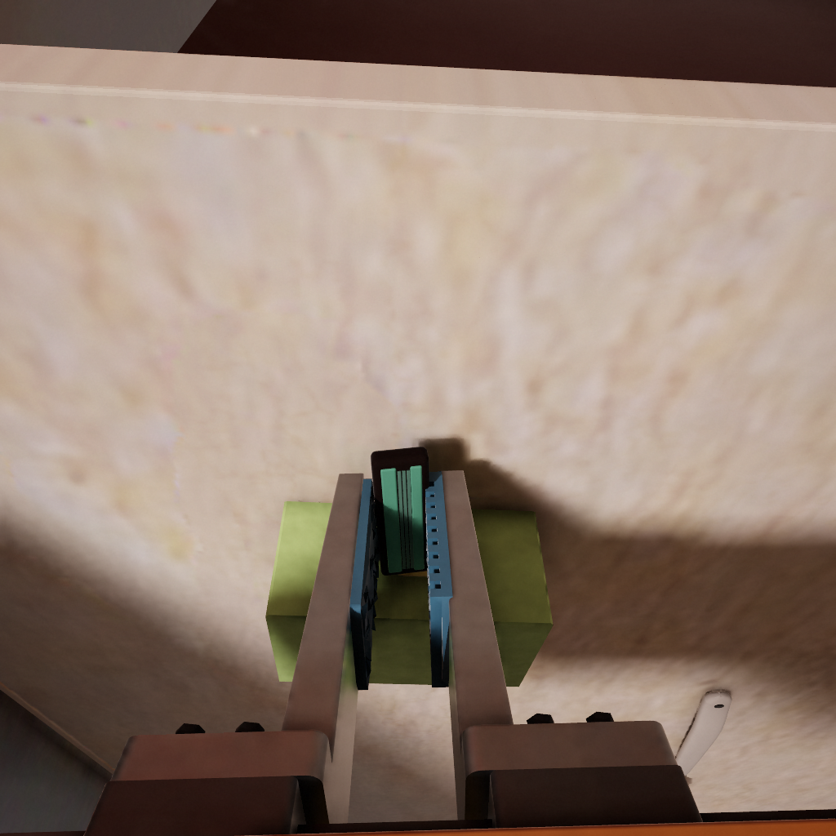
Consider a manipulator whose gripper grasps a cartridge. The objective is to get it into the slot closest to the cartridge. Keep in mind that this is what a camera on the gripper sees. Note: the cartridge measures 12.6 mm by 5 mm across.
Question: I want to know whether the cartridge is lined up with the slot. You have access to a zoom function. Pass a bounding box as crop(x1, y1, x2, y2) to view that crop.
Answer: crop(280, 450, 480, 650)
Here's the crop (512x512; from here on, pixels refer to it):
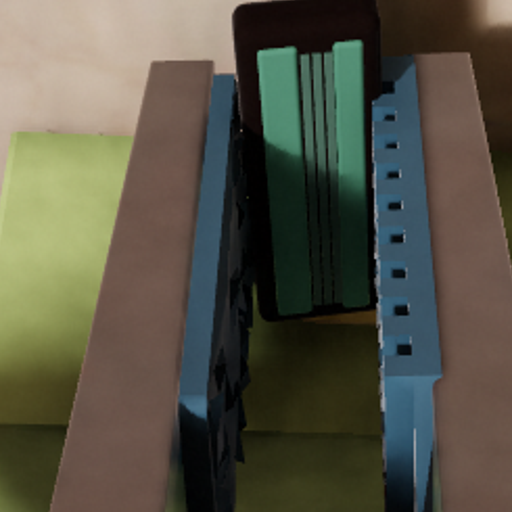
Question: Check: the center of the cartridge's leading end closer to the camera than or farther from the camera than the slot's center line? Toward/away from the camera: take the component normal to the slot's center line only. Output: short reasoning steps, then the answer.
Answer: Leading end at [320, 302], slot at [355, 295]
Gap along the axis ≈ 3.4 mm
Pushed straight in, it lands at [318, 319]
Its miss has a component of 29.6 px closer to the camera
Scale that way ≈ 8.75 px/mm
Offset = 29.6 / 8.75 = 3.4 mm
So: Closer
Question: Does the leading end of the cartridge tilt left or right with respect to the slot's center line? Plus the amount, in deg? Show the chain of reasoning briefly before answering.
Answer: Leading end at [320, 302]
30 mm back along its center line: [309, 92]
If it were straight, that would be at [344, 129]
The difference has a component of 40.4 px left
At about 11.43 px/mm, that's 40.4 / 11.43 = 3.5 mm
Its back end leans asin(3.5 / 30) = 7° that way, so its leading end points right
So: 7° right
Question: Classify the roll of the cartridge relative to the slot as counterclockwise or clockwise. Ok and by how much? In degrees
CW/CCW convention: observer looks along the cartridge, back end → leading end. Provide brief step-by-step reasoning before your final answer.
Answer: Across its leading end, its midline runs from [258, 309] to [383, 295]
Matched to the slot, that would run from [258, 303] to [383, 301]
So it's rolled about 6° counterclockwise
So: 6° counterclockwise
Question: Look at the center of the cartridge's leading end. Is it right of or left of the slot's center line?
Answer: Left
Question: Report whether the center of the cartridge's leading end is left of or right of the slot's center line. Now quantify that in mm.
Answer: 3.4 mm left
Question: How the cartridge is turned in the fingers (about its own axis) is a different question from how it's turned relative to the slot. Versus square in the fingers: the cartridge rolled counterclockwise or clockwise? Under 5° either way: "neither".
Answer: Counterclockwise
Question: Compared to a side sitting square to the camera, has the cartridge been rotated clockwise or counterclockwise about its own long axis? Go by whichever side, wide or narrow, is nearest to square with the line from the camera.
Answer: Counterclockwise
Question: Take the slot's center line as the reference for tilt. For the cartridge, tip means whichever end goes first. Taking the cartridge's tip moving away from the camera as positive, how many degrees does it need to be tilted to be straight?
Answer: 7°
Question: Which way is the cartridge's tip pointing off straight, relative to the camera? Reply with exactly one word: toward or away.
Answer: toward
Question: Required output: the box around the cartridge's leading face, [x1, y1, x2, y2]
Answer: [256, 277, 386, 328]
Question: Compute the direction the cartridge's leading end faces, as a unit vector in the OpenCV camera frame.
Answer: [0.02, 0.77, 0.64]
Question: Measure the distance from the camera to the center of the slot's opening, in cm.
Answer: 17.0 cm
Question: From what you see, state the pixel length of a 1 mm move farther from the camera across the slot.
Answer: 8.6
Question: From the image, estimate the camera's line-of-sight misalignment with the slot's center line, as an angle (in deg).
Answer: 30
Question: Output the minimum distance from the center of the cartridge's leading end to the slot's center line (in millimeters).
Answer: 4.8
